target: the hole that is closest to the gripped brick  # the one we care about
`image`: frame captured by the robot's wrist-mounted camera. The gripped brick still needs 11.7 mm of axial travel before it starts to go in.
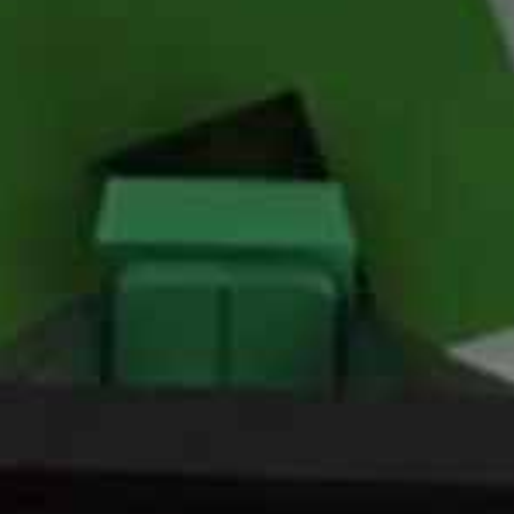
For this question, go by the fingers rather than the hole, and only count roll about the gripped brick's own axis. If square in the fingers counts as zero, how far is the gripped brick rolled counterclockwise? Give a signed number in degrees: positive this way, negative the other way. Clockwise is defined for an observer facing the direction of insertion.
0

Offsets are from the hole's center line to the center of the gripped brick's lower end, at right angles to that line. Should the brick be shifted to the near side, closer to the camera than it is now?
Yes

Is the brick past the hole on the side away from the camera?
Yes

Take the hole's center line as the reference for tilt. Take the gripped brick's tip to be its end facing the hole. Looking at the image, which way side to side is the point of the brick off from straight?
Left

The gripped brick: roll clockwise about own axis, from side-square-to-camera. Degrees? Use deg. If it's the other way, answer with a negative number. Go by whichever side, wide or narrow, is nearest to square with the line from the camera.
+2

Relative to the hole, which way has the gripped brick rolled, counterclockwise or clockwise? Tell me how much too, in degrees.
Clockwise, 22 degrees

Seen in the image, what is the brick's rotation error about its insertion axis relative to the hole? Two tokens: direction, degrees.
clockwise 22

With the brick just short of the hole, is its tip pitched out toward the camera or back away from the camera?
Out toward the camera

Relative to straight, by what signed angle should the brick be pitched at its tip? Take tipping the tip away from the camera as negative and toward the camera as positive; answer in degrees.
-6°
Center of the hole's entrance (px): [227, 238]
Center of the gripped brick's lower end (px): [221, 290]
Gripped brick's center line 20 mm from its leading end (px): [222, 372]
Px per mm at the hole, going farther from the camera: 6.7
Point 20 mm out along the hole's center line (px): [216, 286]
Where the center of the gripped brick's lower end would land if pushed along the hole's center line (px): [227, 262]
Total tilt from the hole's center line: 9 degrees
